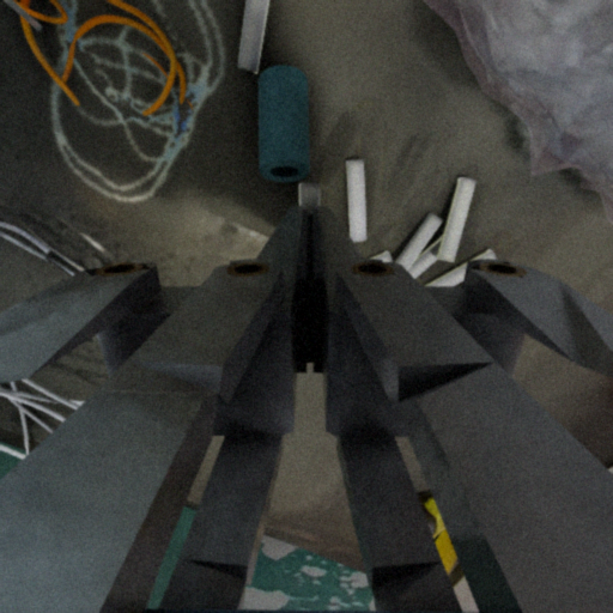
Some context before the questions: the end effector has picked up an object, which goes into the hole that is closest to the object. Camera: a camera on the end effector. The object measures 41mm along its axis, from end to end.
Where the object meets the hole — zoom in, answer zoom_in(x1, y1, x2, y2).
zoom_in(250, 130, 370, 250)
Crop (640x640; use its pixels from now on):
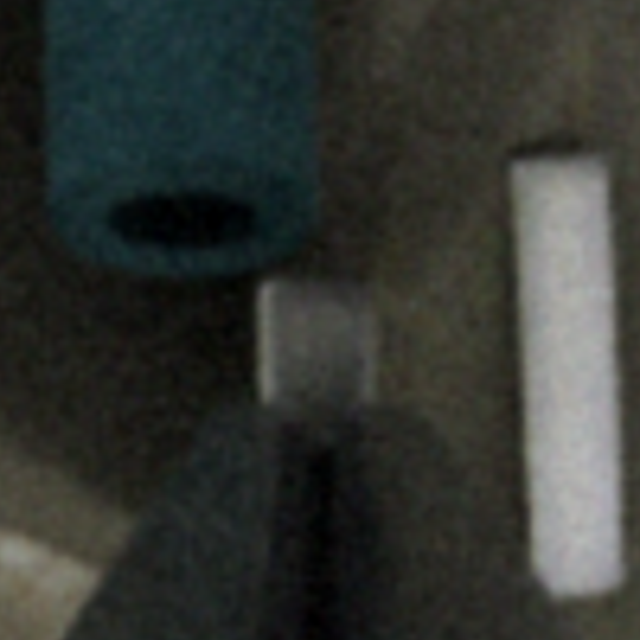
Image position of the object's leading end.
(316, 279)
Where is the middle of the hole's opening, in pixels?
(184, 222)
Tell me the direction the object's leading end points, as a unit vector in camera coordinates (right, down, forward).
[-0.01, -0.96, -0.28]
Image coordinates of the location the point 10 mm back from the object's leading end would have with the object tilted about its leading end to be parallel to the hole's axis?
(319, 421)
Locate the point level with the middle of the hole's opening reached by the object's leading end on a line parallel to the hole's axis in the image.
(315, 230)
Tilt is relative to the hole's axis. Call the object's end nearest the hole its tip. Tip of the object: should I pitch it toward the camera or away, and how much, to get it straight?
Away, 20°
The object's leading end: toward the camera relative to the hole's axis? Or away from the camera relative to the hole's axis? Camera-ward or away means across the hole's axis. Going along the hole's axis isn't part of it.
Away
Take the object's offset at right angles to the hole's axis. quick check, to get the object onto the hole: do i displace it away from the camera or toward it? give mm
toward the camera, 1.5 mm
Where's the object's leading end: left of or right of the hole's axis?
Right
